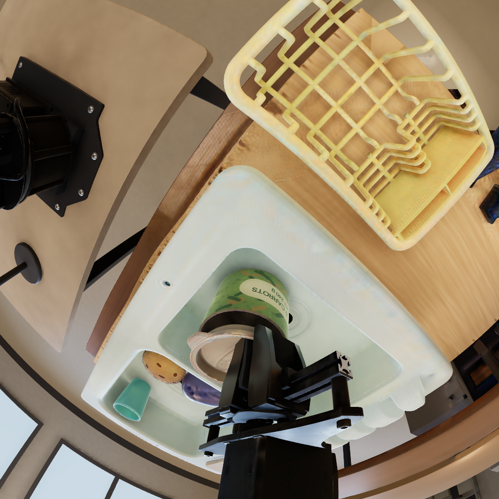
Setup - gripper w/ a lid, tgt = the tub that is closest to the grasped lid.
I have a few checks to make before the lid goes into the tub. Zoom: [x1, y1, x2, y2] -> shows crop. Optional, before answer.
[170, 260, 350, 440]
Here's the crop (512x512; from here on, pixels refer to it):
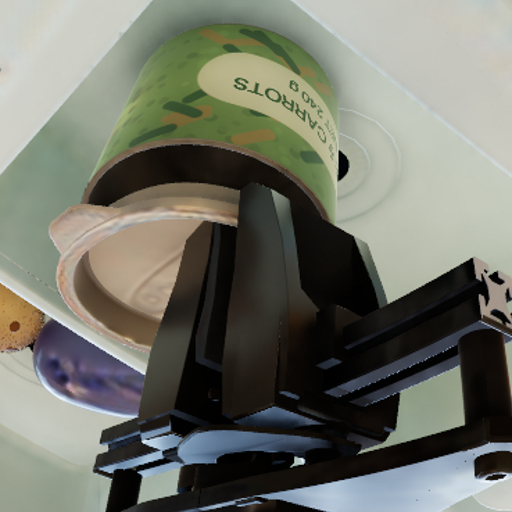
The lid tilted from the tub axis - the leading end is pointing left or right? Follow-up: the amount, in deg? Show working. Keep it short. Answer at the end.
Leading end at (197,262)
10 mm back along its center line: (192,297)
If it were straight, that would be at (189,293)
The difference has a component of 4.4 px right
At about 4.49 px/mm, that's 4.4 / 4.49 = 1.0 mm
Its rear end leans asin(1.0 / 10) = 6° that way, so its leading end points left
Final answer: 6° left
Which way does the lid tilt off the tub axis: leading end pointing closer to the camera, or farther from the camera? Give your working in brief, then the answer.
If it were straight, the lid would be seen about 47° from end-on
It's seen about 55° from end-on
Its rear end leans 55 - 47 = 8° farther from the camera, so its leading end points closer to the camera
Final answer: Closer
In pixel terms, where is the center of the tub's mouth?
(204,241)
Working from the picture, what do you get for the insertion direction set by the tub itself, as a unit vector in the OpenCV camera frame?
[0.15, -0.39, 0.91]
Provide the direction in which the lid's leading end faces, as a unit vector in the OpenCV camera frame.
[0.07, -0.52, 0.85]
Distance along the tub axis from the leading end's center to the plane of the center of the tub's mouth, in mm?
7.1 mm
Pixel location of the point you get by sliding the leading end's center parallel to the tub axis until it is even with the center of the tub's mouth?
(202,241)
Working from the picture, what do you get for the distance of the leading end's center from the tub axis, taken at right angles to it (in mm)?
0.5
